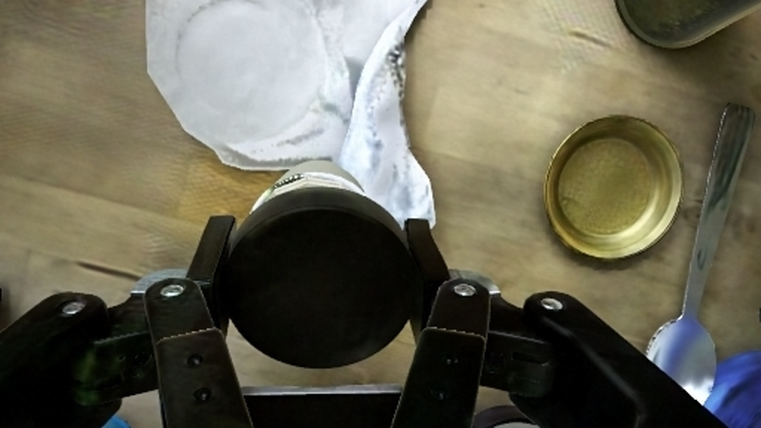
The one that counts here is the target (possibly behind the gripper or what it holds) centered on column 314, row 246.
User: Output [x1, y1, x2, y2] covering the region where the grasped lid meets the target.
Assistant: [130, 158, 400, 428]
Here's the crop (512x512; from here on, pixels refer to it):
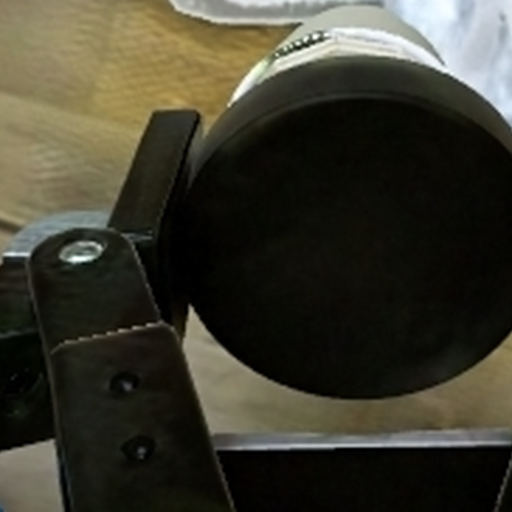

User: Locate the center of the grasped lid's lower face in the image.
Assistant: (363, 210)

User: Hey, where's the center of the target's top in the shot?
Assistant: (350, 168)

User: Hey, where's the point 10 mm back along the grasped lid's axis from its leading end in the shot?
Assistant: (363, 246)

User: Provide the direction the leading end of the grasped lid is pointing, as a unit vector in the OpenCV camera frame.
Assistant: [-0.09, -0.43, 0.90]

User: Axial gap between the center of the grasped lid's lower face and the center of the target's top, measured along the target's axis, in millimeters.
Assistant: Hard to tell when looking along the axis: probably 26 to 47 mm. A side view would settle it.

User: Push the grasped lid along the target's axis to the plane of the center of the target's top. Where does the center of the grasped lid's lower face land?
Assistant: (362, 170)

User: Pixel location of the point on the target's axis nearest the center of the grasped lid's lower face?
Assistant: (349, 208)

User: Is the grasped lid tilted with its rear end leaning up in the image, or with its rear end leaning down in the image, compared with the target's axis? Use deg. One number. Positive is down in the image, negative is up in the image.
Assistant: 17.4

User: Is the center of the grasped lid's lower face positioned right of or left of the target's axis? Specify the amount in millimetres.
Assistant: right, 2 mm
